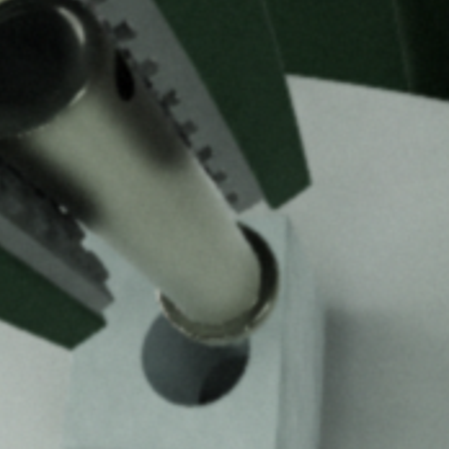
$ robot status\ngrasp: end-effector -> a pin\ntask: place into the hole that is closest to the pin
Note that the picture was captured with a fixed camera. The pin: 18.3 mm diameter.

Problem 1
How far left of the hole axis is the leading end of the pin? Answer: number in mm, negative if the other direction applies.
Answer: -14

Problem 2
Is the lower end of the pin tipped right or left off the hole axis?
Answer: Left

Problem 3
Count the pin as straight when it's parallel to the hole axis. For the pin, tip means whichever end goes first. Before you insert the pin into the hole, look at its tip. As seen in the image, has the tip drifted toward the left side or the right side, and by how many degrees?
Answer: The left side, 2 degrees

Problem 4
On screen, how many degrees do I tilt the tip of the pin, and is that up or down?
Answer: 6°, down

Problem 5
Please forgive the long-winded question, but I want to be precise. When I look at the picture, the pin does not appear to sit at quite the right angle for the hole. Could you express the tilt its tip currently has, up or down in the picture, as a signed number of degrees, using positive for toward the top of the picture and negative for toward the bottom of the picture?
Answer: +6°
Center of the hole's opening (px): (194, 350)
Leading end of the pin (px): (220, 284)
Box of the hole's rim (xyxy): [141, 296, 249, 406]
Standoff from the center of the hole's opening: 31 mm
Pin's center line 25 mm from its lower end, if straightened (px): (162, 207)
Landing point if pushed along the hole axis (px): (265, 348)
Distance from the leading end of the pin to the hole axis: 14 mm
